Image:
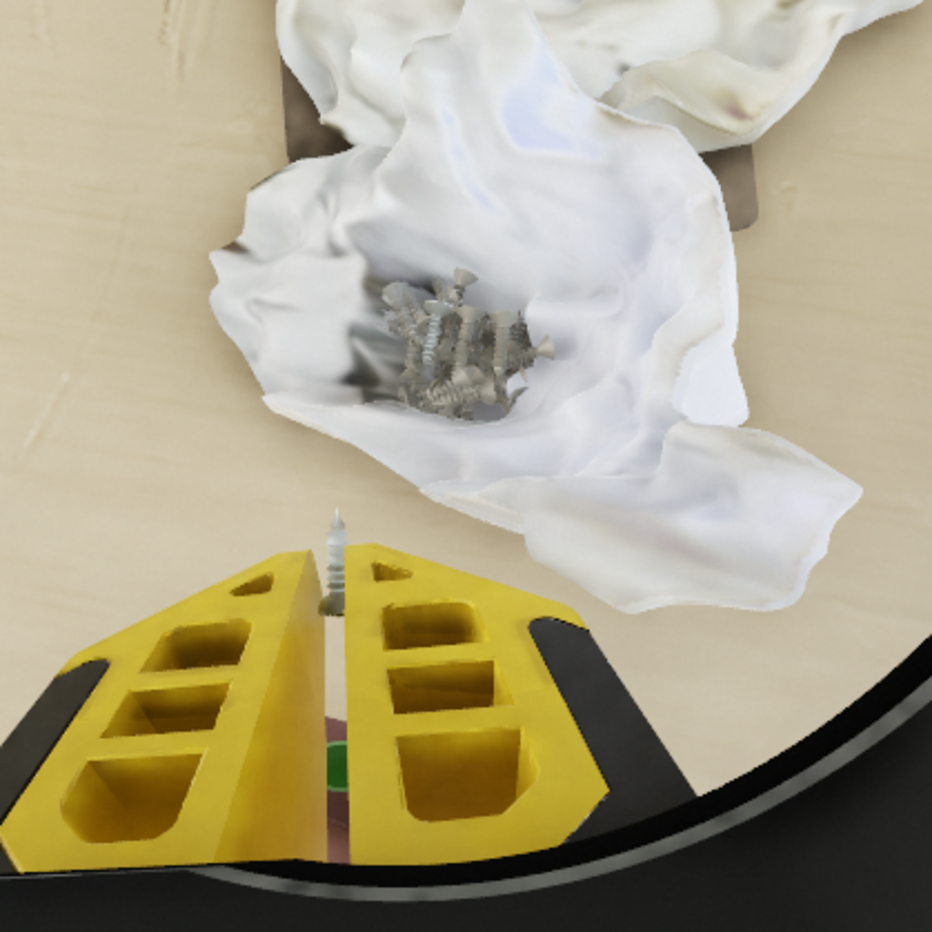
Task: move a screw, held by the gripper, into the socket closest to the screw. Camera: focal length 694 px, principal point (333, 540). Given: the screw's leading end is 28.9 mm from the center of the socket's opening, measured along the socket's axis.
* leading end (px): (337, 614)
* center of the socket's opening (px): (341, 765)
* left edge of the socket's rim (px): (308, 766)
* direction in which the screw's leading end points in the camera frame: [0.01, 0.98, 0.19]
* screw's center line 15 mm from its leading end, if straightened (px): (333, 522)
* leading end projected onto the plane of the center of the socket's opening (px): (345, 765)
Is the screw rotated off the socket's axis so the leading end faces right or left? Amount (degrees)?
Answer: left, 3°
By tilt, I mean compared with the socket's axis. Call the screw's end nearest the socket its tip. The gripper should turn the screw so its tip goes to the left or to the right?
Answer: So the tip goes to the right.
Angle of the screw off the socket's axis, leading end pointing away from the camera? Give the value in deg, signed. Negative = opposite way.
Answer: -11
